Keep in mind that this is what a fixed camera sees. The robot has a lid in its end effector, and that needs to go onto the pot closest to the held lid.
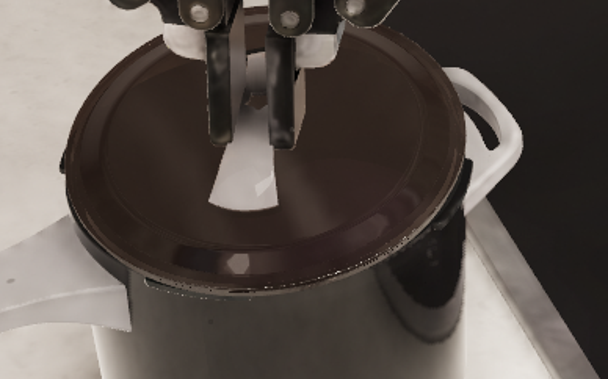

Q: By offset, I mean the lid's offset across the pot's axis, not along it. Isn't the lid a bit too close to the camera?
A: Yes

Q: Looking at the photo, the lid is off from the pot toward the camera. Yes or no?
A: Yes

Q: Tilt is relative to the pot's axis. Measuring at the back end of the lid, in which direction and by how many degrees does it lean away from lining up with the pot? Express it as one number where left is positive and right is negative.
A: +2°

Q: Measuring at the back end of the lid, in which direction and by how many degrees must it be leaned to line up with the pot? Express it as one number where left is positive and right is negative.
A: -2°

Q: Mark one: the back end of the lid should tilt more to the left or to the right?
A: right

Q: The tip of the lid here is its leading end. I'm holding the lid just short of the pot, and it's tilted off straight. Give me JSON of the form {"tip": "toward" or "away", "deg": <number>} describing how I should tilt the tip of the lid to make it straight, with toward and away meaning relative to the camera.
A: {"tip": "toward", "deg": 7}

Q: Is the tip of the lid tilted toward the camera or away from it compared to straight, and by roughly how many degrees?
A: Away from the camera, 7°
